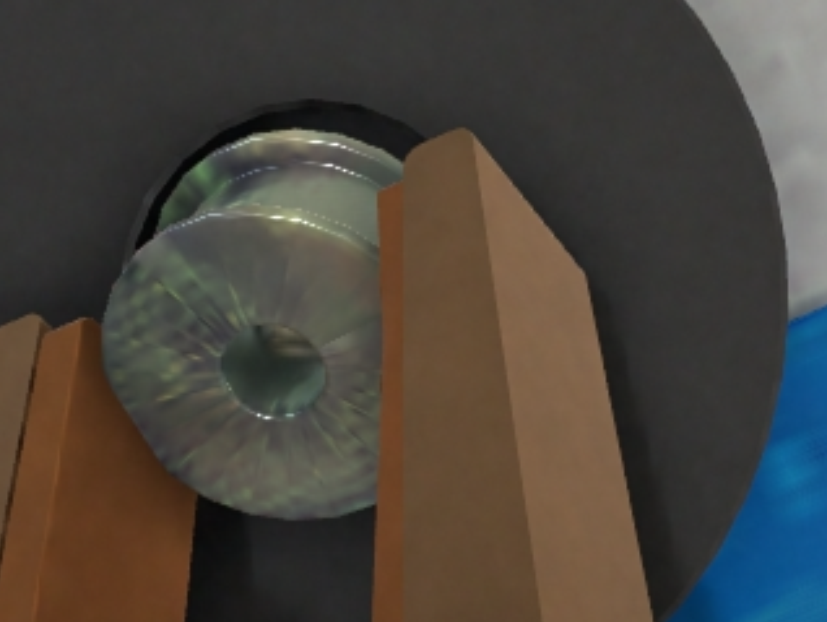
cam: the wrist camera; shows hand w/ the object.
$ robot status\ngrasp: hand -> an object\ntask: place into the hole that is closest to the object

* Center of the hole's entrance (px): (311, 289)
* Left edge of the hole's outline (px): (119, 289)
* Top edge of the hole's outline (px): (312, 98)
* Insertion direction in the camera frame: [-0.05, 0.11, 0.99]
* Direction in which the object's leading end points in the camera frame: [0.18, -0.40, 0.90]
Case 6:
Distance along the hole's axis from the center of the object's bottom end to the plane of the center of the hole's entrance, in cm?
Hard to tell when looking along the axis: about 0.30 to 1.70 cm. A look from the side would help.
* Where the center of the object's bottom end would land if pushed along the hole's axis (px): (314, 278)
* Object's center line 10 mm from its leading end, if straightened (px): (314, 279)
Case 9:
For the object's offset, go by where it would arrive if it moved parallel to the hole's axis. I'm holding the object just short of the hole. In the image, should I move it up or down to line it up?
down
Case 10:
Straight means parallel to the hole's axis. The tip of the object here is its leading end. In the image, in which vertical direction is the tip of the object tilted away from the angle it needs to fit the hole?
Up
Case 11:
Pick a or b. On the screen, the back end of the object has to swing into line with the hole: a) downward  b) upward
b
